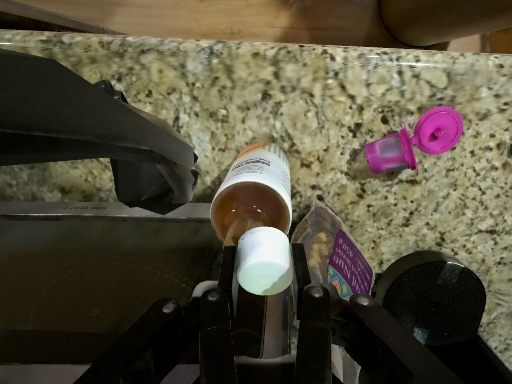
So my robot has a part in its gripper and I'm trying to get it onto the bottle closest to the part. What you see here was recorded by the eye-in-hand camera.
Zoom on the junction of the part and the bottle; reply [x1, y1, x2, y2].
[190, 170, 330, 310]
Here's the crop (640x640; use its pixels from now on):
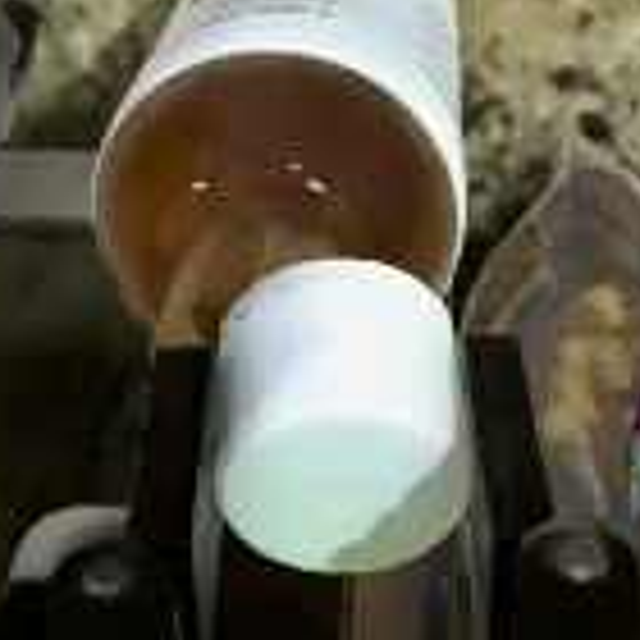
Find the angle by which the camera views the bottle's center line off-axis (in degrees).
30
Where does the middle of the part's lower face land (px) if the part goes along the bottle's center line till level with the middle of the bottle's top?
(339, 314)
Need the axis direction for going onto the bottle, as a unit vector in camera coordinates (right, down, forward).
[0.08, -0.32, 0.94]
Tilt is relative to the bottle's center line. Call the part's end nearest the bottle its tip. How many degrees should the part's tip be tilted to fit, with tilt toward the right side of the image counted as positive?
6°
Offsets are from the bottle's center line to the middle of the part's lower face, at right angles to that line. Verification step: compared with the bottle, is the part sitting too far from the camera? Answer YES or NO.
NO
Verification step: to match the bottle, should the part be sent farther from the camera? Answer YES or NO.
YES
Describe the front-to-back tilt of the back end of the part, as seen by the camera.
Leaning away from the camera
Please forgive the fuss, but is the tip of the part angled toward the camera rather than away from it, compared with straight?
Yes
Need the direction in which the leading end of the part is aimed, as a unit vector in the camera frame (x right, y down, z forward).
[0.01, -0.60, 0.80]
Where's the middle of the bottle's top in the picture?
(241, 371)
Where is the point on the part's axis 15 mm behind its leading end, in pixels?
(336, 436)
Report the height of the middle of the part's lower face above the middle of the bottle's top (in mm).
9.0
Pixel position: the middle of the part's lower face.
(336, 345)
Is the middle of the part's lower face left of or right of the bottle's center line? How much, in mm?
11.7 mm right
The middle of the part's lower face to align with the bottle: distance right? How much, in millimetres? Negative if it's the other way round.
-11.7
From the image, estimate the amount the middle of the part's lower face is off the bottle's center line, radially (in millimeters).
16.1
